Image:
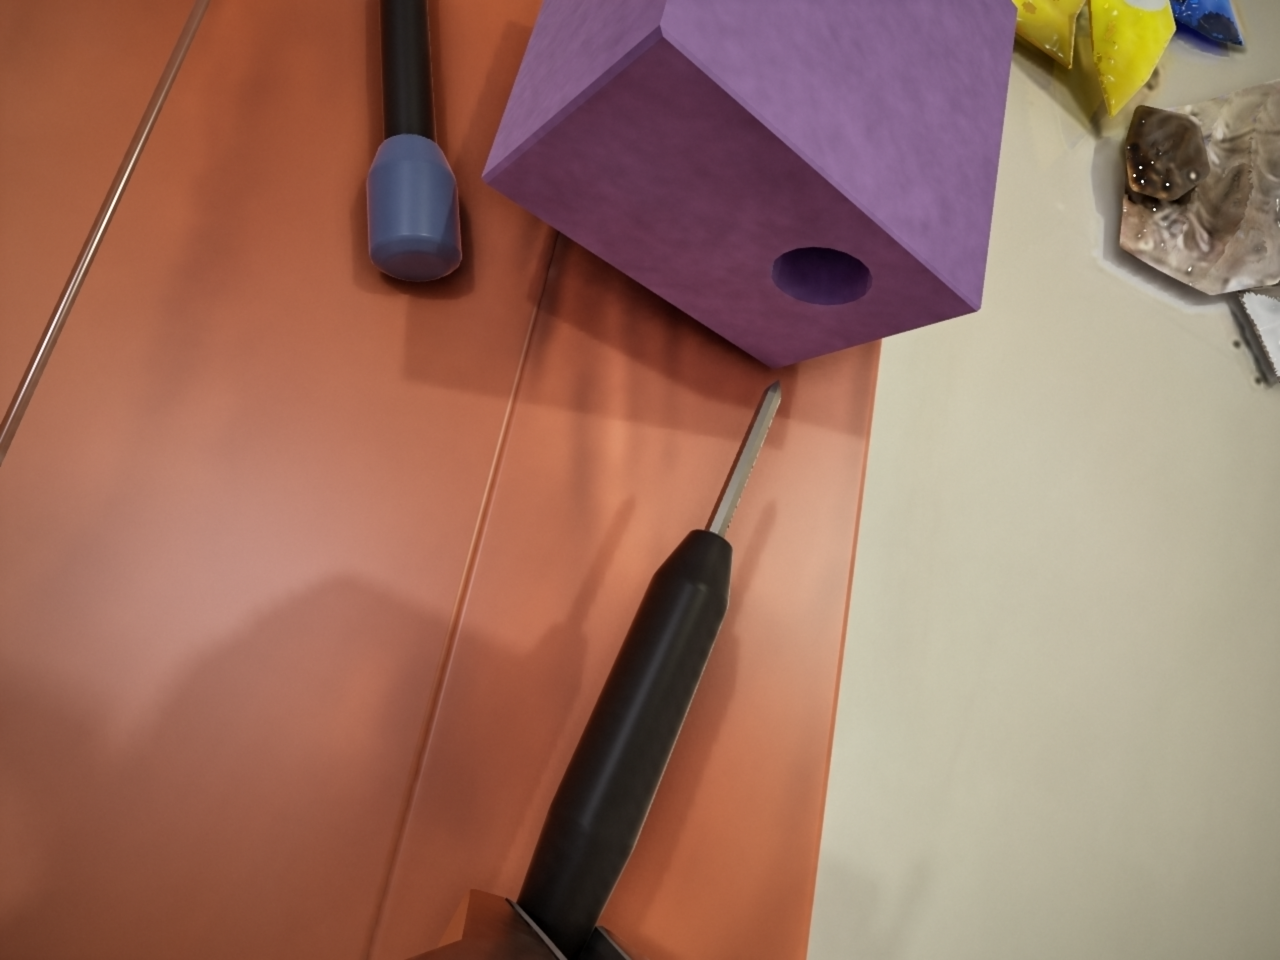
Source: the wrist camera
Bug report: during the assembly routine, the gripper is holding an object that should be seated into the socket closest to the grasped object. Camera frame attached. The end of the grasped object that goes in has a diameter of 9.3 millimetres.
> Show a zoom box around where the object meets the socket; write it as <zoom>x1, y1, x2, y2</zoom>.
<zoom>520, 100, 1070, 650</zoom>
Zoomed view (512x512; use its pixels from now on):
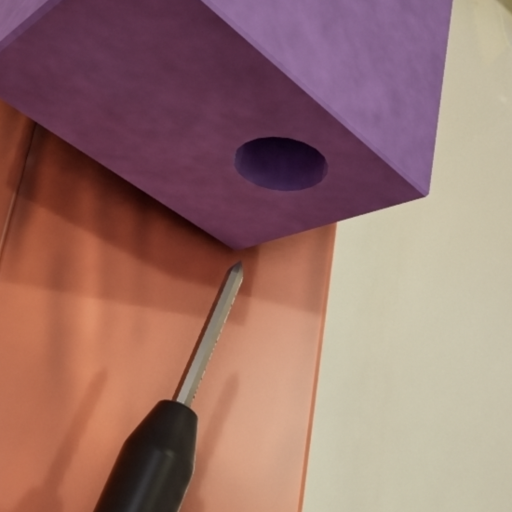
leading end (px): (241, 259)
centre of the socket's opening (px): (279, 165)
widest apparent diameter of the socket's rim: 95 px
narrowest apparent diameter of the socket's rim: 53 px
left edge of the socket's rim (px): (232, 158)
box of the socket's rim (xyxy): [233, 137, 327, 190]
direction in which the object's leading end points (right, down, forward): [0.40, -0.86, 0.32]
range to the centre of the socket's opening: 11.3 cm
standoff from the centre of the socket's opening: 16.0 mm
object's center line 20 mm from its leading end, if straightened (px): (212, 402)
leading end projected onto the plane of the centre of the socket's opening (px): (261, 157)
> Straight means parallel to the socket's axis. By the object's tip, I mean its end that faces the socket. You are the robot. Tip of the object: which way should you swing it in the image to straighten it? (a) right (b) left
b
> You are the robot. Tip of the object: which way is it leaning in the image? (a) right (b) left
a
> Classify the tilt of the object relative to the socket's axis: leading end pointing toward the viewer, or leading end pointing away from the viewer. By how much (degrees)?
4° away
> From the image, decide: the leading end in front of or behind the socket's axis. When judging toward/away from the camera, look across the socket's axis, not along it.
in front
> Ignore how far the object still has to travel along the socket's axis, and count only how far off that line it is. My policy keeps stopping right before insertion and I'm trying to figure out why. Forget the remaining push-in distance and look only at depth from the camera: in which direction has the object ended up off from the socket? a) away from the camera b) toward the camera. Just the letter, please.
b
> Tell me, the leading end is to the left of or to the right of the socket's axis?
left
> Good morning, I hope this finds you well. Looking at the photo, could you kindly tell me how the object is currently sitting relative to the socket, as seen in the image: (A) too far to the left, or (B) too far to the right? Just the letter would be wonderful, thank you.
A
